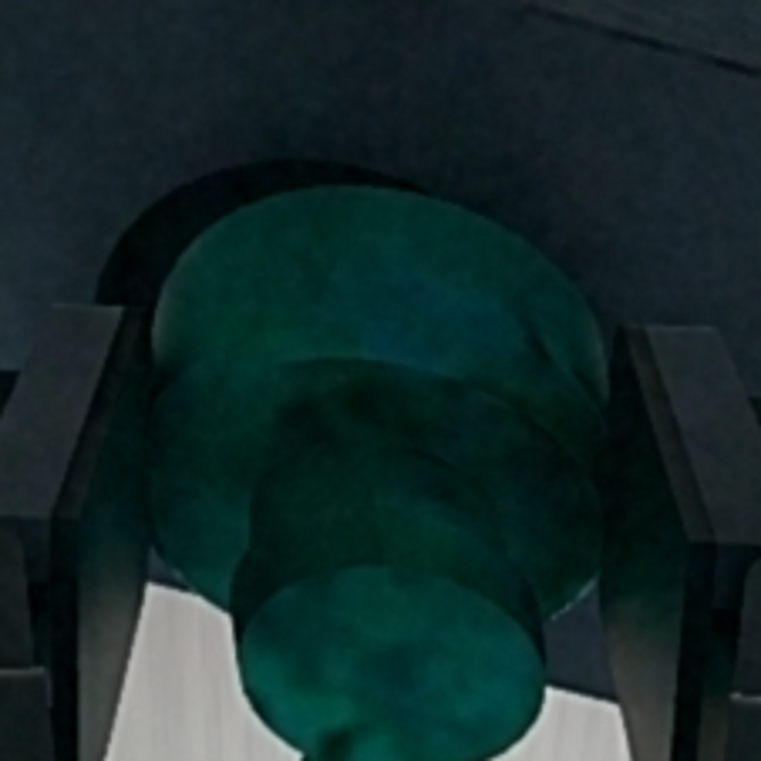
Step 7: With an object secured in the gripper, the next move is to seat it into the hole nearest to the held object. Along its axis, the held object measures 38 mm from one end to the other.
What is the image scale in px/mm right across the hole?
12.5

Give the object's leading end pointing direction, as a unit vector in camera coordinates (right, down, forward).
[0.01, -0.52, 0.86]

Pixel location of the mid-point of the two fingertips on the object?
(378, 479)

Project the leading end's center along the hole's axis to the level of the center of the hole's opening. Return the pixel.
(379, 324)

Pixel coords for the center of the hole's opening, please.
(326, 354)

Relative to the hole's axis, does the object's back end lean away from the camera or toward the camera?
Away

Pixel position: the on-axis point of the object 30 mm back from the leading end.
(387, 611)

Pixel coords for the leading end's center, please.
(380, 351)

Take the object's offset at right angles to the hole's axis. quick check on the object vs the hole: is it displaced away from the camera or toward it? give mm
toward the camera, 2.6 mm

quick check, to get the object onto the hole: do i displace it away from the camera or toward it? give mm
away from the camera, 2.6 mm

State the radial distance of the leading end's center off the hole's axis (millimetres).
5.0 mm
